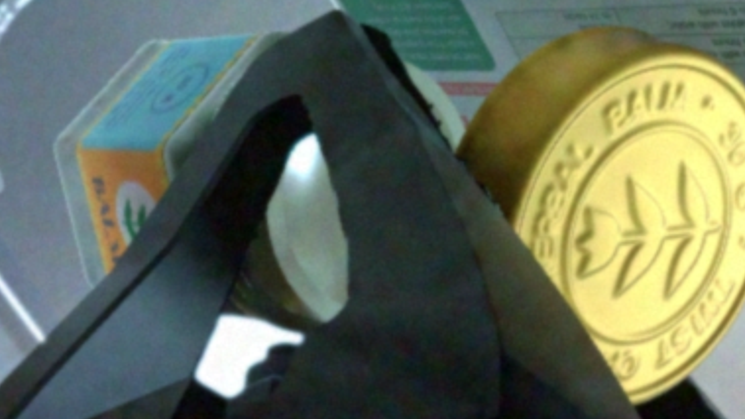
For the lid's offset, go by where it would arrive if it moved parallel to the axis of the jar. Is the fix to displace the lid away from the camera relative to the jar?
Yes

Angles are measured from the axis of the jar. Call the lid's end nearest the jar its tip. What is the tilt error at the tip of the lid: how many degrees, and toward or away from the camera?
7° away from the camera

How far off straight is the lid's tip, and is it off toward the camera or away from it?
7°, away from the camera

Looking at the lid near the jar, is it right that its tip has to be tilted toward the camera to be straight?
Yes

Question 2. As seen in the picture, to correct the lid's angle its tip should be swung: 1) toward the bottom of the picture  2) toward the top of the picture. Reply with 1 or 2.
1

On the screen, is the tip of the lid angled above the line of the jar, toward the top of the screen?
Yes

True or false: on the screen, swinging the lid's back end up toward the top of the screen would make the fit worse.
False
